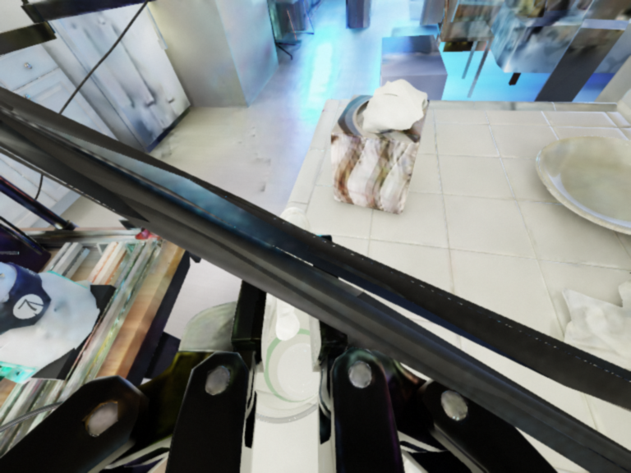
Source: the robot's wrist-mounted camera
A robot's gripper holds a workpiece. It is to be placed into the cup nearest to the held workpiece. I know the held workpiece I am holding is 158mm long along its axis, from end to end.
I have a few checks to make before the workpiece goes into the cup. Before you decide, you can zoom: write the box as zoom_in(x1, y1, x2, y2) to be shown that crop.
zoom_in(130, 193, 410, 473)
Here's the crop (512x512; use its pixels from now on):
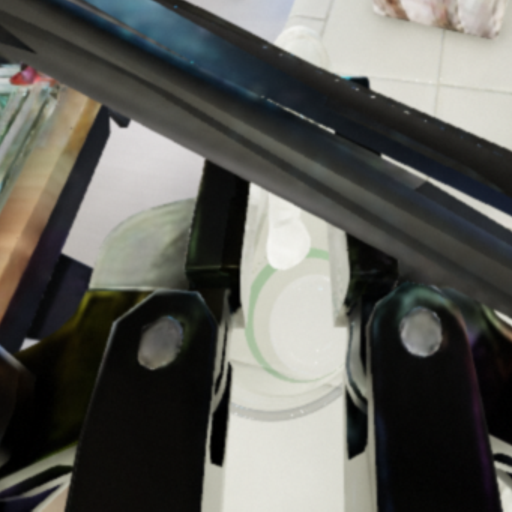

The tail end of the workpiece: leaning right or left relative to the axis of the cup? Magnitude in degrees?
right, 12°

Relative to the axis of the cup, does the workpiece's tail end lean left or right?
right

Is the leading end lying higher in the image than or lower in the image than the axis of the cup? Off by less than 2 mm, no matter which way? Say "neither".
higher

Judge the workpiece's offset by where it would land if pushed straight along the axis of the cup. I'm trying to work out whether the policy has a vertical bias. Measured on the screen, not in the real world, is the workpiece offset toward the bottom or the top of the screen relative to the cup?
Top

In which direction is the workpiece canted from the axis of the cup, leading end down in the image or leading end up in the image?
up
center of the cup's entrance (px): [279, 281]
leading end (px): [280, 268]
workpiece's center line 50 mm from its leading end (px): [283, 235]
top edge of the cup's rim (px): [286, 182]
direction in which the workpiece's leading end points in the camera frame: [-0.13, 0.56, 0.82]
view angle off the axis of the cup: 17°
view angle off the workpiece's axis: 12°
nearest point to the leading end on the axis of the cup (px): [279, 281]
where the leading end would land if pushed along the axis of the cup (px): [280, 268]
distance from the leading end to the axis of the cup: 0.0054 m
